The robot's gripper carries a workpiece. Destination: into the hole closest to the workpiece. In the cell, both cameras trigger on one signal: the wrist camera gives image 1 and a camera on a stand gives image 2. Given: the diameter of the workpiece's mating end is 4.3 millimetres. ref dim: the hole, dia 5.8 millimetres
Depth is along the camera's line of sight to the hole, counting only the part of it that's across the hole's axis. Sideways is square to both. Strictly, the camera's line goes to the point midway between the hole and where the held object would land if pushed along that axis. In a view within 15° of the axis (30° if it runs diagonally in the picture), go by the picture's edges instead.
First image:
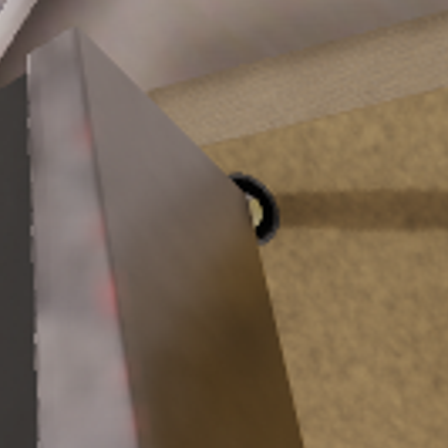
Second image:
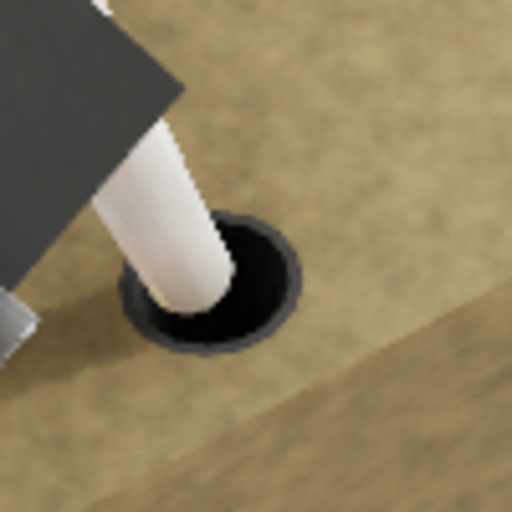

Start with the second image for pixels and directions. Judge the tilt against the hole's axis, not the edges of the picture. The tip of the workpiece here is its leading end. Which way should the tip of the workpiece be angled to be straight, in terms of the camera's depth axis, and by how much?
Toward the camera, 11°
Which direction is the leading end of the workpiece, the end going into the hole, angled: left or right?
right
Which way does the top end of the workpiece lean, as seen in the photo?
Left
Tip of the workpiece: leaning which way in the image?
Right
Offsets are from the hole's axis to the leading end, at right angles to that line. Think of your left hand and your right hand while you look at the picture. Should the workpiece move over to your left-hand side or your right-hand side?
It should move over to the right-hand side.
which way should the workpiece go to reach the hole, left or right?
right
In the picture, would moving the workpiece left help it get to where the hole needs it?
No
